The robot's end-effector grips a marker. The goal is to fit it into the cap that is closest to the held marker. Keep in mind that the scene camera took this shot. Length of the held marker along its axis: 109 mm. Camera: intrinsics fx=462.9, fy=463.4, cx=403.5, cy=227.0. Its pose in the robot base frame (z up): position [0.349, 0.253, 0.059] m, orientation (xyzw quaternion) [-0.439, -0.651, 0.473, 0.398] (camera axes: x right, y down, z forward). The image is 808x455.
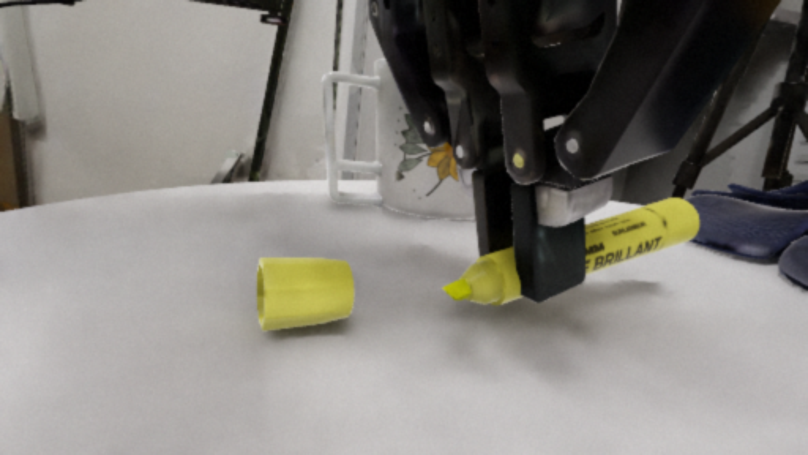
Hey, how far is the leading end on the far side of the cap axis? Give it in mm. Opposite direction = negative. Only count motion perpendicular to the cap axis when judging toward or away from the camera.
-5.8
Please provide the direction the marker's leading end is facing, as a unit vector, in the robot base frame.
[0.70, -0.69, -0.20]
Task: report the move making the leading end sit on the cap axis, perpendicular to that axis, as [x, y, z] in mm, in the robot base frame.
[-5.0, -4.4, 0.6]
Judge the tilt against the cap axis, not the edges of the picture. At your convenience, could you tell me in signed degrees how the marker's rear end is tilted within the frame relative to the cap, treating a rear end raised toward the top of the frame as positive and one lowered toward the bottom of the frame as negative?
+11.9°
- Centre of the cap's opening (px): [345, 288]
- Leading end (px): [445, 293]
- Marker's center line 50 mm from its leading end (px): [567, 253]
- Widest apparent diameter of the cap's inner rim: 52 px
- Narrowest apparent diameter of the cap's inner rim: 15 px
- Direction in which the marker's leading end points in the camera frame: [-0.88, 0.21, -0.42]
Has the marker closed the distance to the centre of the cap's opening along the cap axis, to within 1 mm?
No
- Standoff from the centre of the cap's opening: 29.1 mm
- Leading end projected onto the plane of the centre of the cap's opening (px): [352, 299]
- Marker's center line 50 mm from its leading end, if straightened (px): [572, 283]
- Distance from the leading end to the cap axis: 6.6 mm
